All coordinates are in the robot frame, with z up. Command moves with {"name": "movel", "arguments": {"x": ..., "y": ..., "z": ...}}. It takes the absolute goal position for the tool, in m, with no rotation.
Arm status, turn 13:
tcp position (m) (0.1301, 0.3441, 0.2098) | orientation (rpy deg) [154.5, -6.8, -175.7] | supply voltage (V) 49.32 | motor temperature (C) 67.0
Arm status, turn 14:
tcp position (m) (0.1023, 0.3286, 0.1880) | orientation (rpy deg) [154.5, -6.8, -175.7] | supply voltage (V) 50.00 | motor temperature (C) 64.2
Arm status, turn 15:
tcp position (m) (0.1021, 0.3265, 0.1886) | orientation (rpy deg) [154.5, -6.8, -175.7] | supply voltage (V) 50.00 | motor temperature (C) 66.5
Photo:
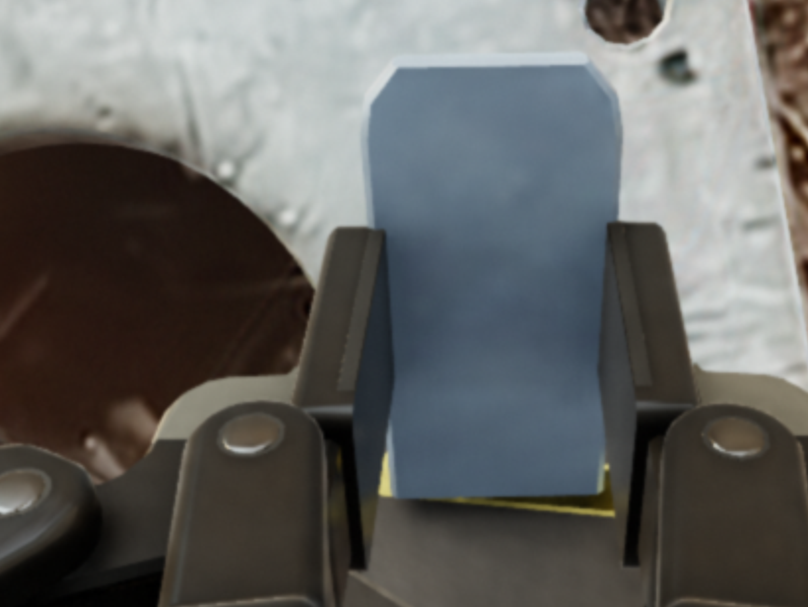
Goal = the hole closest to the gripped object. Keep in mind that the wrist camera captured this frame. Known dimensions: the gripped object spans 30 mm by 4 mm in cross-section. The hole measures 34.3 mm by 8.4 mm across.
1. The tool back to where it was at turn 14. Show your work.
Now at (0.1021, 0.3265, 0.1886)
Move by (0.0002, 0.0021, -0.0006)
x: 0.1021 + 0.0002 = 0.1023
y: 0.3265 + 0.0021 = 0.3286
z: 0.1886 - 0.0006 = 0.1880
Final answer: {"name": "movel", "arguments": {"x": 0.1023, "y": 0.3286, "z": 0.1880}}
